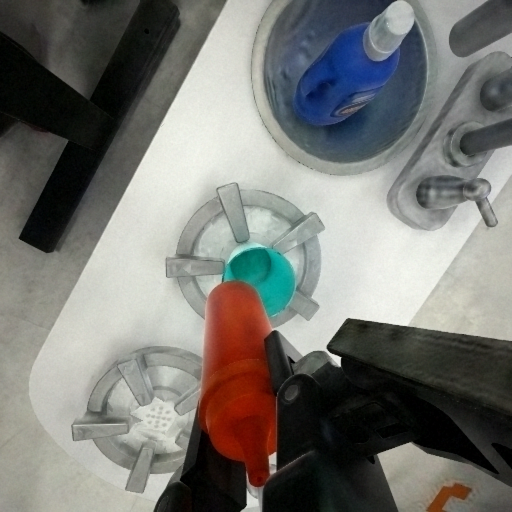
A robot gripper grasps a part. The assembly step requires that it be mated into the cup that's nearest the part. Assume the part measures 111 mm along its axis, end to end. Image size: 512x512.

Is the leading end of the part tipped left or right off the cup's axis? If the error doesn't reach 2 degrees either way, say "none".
none
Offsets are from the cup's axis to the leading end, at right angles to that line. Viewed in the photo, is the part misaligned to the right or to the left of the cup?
Left
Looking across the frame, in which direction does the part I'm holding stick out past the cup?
To the left.
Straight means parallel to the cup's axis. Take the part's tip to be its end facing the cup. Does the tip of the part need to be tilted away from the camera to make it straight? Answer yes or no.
yes
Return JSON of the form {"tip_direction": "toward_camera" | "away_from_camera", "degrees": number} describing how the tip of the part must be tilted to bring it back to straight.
{"tip_direction": "away_from_camera", "degrees": 4}
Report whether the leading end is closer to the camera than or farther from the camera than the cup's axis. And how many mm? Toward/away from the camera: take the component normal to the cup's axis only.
9.6 mm farther
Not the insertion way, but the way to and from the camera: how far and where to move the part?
9.6 mm closer to the camera
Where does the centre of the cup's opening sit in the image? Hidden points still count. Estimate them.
[259, 284]
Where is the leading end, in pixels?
[233, 305]
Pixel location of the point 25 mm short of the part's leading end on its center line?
[236, 324]
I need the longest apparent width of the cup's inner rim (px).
72
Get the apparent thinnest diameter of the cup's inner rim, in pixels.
68
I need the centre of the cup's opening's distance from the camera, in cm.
18.1 cm
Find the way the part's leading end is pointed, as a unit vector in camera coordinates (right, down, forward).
[-0.12, -0.23, 0.96]
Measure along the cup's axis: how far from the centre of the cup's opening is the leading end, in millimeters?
1.7 mm
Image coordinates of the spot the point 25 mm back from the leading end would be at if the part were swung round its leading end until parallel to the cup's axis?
[235, 321]
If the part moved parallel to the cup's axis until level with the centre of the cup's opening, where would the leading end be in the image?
[233, 304]
